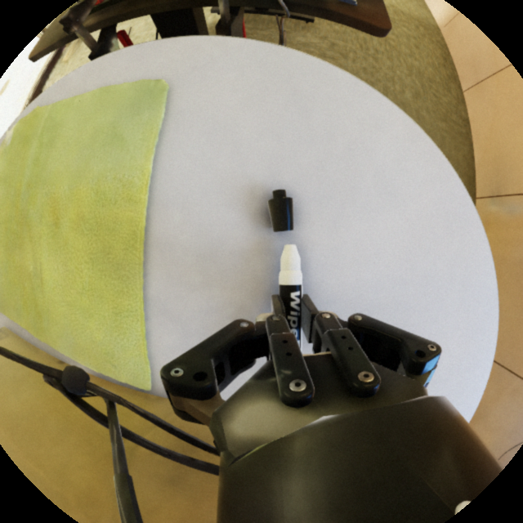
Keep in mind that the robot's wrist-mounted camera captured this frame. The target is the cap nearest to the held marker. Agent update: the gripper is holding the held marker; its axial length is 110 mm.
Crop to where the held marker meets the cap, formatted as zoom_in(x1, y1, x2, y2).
zoom_in(230, 220, 350, 340)
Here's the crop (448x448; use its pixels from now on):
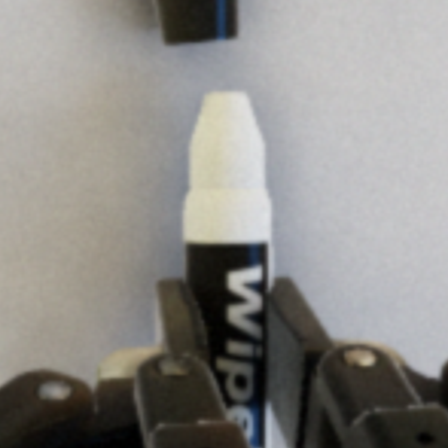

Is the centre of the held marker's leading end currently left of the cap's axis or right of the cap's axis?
right

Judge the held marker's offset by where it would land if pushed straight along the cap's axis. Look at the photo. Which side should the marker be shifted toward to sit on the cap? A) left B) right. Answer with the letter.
A

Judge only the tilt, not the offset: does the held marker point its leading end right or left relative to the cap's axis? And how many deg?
4.7° right

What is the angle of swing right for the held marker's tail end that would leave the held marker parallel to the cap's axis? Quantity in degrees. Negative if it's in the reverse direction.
4.7

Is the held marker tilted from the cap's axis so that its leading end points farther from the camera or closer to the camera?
farther

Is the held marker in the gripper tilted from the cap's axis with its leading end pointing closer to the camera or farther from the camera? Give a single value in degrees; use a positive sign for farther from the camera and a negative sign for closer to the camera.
10.2

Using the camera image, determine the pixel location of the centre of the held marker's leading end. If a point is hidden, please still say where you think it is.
(226, 94)

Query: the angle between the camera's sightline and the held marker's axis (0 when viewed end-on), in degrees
84.5

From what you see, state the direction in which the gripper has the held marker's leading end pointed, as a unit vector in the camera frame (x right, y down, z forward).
[-0.01, -1.00, 0.02]

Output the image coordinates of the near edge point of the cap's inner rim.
(200, 40)

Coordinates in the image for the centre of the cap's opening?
(200, 39)

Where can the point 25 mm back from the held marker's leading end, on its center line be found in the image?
(227, 221)

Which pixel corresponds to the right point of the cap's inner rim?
(237, 36)

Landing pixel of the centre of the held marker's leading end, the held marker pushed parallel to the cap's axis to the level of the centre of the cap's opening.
(220, 38)

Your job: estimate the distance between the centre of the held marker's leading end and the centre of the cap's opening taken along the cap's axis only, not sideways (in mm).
11.1
